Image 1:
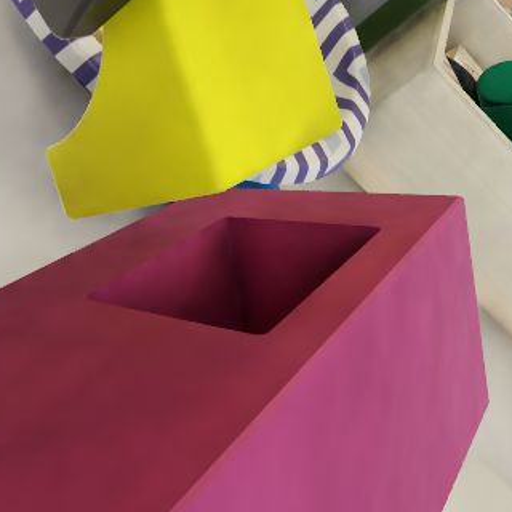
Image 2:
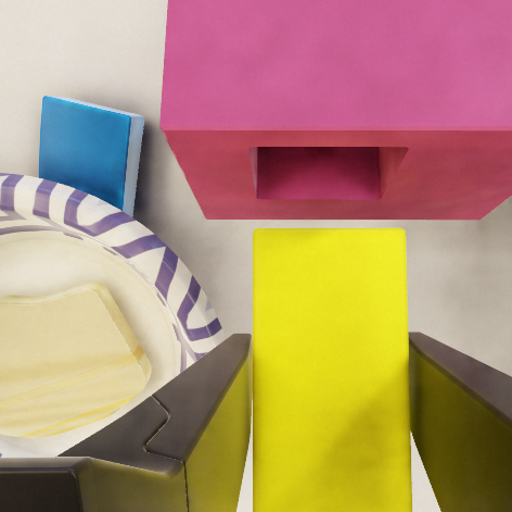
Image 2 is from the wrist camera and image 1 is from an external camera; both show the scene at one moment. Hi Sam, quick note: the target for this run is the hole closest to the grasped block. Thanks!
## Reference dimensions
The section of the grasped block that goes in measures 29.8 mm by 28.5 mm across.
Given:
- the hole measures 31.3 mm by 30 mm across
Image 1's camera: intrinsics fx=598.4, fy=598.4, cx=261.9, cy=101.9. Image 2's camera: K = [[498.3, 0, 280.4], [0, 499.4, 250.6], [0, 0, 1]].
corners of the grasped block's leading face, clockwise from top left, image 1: x=65, y=223, x=205, y=160, x=347, y=127, x=223, y=194
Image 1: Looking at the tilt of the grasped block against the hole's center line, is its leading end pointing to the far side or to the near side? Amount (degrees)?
6° to the near side
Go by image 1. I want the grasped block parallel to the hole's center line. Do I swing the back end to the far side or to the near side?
near side
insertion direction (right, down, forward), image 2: [0.00, -0.97, 0.24]
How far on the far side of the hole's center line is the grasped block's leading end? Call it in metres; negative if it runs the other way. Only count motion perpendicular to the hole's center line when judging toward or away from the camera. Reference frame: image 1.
0.0010
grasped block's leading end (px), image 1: x=212, y=173
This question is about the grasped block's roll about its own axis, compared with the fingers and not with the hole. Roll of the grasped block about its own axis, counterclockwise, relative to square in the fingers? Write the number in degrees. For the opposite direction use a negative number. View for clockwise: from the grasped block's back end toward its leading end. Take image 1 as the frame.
1
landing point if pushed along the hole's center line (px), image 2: x=323, y=179
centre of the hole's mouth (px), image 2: x=323, y=176
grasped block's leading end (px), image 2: x=324, y=234
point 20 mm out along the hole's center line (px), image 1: x=215, y=122
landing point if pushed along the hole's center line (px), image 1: x=228, y=260
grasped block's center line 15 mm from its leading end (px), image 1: x=179, y=70
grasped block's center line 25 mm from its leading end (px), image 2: x=325, y=350
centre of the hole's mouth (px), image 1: x=239, y=261
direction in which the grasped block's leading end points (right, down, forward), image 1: [0.30, 0.95, 0.03]
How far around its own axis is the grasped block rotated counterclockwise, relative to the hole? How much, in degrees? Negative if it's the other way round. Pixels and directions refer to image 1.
1
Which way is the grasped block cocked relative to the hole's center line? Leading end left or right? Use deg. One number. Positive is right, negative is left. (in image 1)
8
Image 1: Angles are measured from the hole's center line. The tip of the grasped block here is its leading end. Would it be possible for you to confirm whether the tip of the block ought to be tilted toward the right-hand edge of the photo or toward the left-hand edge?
It ought to be tilted toward the left-hand edge.
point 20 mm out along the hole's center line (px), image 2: x=324, y=264
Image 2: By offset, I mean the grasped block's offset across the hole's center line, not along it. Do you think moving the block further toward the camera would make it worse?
No
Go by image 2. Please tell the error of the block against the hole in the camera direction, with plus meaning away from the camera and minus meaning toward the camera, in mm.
+1.9 mm
